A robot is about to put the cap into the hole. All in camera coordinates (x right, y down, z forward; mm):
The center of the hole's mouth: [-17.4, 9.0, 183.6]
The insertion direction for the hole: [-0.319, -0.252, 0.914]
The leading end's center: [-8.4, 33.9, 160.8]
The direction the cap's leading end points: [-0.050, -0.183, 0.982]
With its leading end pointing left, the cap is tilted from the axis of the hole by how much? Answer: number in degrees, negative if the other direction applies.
-15.6
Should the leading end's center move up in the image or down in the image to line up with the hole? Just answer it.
up
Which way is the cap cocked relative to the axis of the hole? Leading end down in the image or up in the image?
down
